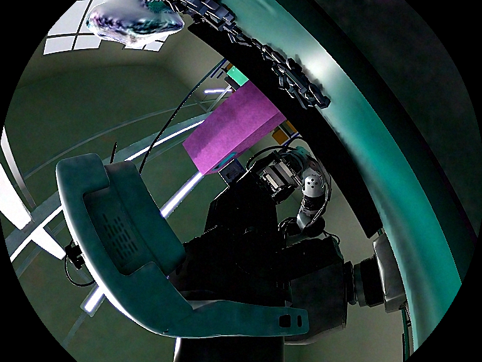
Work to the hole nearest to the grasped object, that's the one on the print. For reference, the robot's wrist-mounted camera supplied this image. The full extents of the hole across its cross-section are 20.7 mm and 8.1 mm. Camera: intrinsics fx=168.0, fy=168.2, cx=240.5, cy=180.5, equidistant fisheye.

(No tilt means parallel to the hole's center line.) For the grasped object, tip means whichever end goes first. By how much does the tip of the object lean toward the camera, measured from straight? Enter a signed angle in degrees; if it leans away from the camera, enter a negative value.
7°
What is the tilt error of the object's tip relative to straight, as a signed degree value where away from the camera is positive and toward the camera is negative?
-7°
